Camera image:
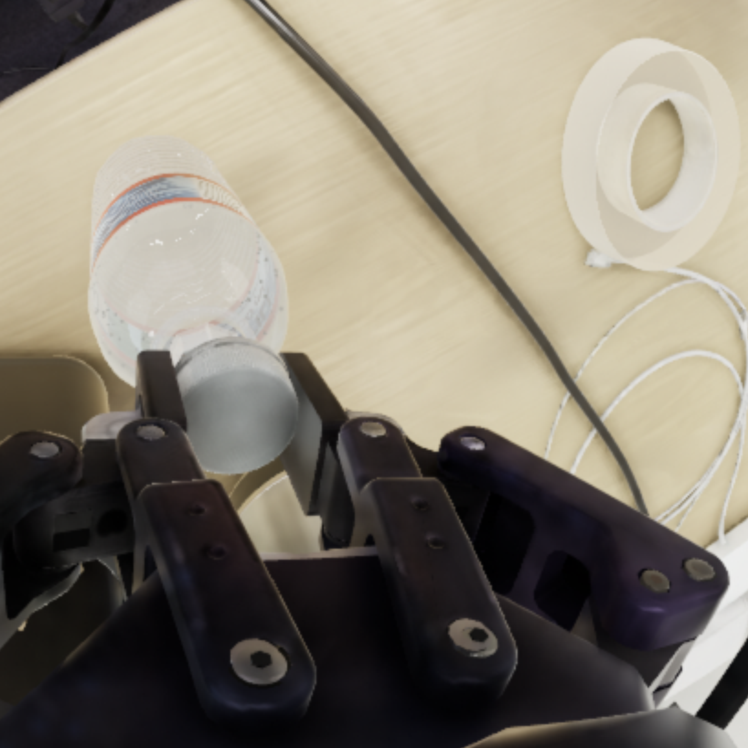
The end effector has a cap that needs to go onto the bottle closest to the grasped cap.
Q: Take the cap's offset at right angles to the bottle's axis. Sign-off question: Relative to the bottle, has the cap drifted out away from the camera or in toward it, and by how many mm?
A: In toward the camera, 10.6 mm
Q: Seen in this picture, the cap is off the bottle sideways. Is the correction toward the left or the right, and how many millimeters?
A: Toward the left, 3.1 mm
